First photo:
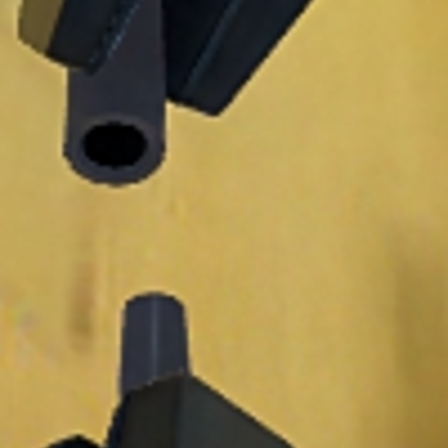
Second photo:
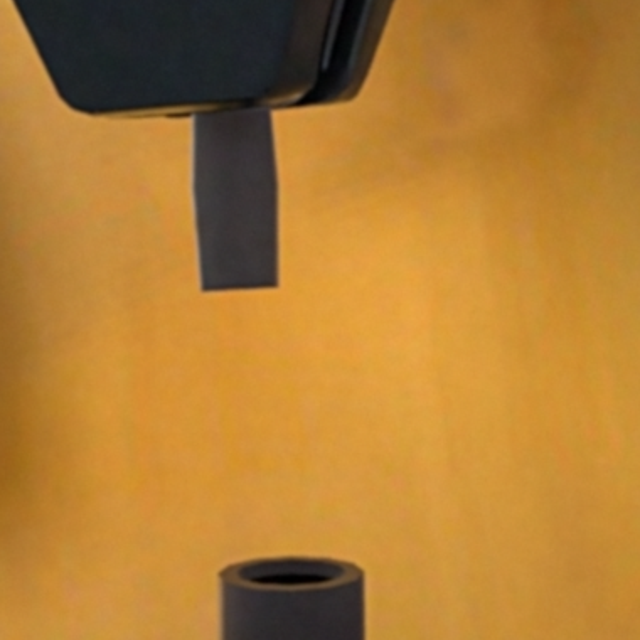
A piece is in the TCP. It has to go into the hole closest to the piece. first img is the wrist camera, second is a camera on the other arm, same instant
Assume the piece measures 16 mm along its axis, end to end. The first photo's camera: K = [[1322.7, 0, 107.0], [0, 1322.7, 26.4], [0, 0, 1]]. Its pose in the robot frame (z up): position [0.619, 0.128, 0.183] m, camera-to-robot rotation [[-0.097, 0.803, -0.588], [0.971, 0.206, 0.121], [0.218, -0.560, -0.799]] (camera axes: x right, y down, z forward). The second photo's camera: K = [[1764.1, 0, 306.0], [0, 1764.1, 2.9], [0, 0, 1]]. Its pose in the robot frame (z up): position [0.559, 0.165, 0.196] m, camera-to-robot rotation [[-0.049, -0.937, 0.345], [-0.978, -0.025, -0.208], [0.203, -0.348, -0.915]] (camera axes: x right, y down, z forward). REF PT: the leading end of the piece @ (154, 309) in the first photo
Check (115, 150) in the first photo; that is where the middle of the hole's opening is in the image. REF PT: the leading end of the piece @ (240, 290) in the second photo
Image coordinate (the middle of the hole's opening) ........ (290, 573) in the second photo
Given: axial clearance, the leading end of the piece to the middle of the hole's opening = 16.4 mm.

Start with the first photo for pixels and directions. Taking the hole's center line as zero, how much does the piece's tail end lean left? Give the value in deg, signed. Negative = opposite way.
-1

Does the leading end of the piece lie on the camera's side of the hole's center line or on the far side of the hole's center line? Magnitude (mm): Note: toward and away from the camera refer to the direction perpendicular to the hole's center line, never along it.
0.1 mm to the camera's side

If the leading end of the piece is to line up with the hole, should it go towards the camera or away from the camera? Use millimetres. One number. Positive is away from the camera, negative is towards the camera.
0.1

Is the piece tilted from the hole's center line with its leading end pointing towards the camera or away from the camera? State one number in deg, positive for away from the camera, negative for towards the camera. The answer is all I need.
-5
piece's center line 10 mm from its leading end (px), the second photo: (231, 119)
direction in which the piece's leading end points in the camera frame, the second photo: [0.05, 0.98, -0.17]
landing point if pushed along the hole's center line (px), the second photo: (237, 579)
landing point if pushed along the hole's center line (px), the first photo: (156, 150)

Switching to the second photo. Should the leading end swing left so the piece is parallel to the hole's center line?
yes

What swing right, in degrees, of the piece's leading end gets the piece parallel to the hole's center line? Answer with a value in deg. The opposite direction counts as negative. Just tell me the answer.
-3

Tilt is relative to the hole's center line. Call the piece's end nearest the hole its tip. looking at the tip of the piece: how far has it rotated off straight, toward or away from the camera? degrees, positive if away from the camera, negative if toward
-4°
